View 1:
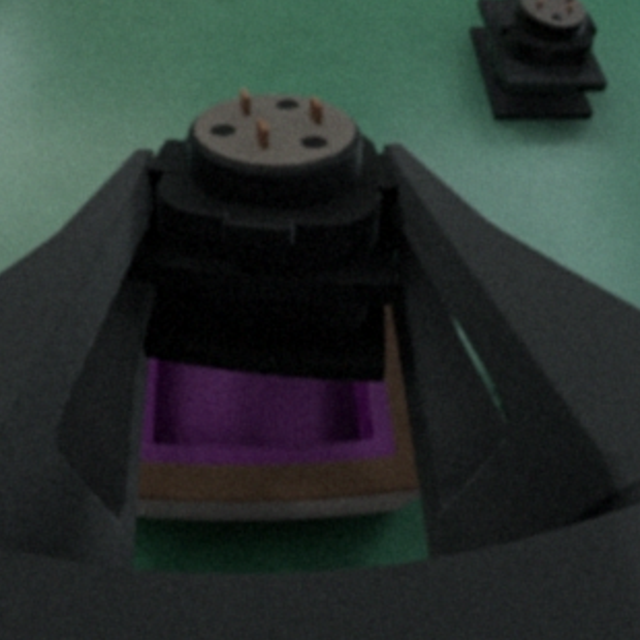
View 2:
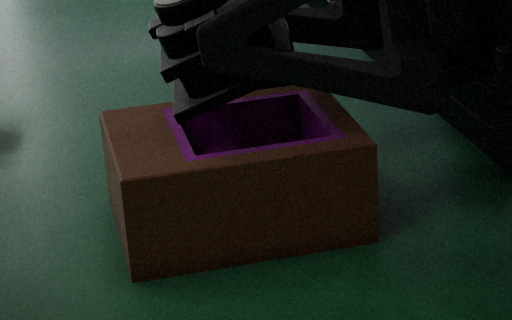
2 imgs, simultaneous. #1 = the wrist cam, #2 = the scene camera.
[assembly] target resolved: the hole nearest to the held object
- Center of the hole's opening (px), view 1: (255, 341)
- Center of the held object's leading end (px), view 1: (272, 290)
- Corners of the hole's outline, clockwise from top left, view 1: (157, 247), (349, 247), (374, 439), (141, 442)
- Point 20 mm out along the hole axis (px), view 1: (258, 301)
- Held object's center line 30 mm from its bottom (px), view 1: (274, 155)
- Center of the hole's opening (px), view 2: (250, 122)
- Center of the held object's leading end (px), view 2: (235, 73)
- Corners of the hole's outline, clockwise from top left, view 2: (173, 111), (298, 94), (332, 135), (195, 155)
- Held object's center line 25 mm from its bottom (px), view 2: (203, 11)
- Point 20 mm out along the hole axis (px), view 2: (246, 68)
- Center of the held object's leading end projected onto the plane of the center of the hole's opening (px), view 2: (238, 121)
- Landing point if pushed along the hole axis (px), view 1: (268, 326)
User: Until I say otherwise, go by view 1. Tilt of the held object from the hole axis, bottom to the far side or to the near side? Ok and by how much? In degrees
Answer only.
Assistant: Near side, 22°
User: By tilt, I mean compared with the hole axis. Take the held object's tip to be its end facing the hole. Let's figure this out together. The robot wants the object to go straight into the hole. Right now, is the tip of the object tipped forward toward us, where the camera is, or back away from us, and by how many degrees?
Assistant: Forward toward us, 22 degrees.
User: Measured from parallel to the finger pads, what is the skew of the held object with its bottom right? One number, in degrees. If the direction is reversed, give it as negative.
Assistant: -1
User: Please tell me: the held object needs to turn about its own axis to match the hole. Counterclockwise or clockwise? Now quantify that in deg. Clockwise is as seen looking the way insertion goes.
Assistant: Counterclockwise, 10°
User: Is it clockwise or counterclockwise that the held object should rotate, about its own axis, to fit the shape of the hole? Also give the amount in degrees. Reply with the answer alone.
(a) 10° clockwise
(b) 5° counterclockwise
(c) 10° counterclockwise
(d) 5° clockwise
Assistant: c
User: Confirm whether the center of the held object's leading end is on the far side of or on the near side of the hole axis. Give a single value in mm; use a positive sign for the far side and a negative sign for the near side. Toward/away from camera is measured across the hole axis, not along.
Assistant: 3.7
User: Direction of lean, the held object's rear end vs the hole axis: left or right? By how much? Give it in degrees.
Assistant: Left, 3°
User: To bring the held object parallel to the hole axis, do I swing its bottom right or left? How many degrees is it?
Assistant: Left, 3°
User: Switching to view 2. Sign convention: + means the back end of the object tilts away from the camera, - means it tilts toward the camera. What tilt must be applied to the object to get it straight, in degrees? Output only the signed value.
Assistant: +5
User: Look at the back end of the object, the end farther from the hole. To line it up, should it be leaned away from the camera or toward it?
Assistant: Away
